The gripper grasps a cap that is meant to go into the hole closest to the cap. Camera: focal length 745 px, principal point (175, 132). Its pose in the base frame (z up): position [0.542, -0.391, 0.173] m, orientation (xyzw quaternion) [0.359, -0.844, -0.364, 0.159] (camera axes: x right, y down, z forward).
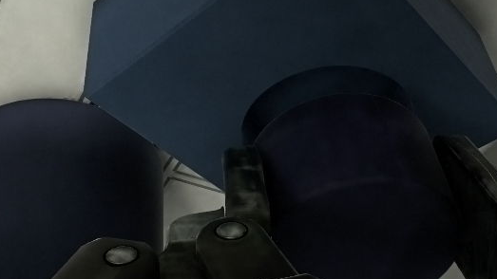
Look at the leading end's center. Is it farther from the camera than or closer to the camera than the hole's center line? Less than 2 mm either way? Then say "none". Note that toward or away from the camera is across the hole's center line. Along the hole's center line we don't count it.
Closer
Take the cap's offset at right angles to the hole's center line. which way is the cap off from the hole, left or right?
right
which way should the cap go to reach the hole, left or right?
left
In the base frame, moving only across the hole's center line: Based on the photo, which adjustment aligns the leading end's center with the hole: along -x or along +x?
-x
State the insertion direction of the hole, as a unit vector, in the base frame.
[0.00, 0.00, -1.00]
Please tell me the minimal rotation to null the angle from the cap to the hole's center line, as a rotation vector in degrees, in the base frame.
[-4, -4, 0]
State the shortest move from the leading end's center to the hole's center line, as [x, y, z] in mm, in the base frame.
[-4.6, 3.3, 0.0]
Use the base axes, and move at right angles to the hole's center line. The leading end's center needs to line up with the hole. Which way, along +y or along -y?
+y
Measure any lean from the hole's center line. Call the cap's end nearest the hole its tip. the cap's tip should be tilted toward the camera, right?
yes
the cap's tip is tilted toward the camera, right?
no
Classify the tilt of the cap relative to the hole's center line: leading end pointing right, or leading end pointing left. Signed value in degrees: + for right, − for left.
-1.6
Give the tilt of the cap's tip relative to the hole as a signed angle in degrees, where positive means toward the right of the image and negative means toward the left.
-1.6°
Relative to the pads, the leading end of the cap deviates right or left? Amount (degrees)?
Left, 0.2°
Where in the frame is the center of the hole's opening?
(326, 129)
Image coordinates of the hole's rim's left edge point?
(242, 145)
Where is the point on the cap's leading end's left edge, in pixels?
(247, 180)
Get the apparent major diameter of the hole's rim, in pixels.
174 px
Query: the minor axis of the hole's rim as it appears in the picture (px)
115 px
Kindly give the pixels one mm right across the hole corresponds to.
4.0
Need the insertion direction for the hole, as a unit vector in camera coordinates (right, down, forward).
[-0.01, -0.73, 0.68]
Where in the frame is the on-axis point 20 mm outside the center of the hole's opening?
(339, 191)
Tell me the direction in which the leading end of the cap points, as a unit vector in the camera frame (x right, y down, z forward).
[-0.01, -0.66, 0.75]
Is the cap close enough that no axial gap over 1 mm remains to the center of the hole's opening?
No
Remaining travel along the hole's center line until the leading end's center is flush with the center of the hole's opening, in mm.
15.8 mm
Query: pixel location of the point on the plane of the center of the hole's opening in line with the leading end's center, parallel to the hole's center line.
(326, 114)
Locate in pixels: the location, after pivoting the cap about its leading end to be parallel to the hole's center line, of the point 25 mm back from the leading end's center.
(355, 251)
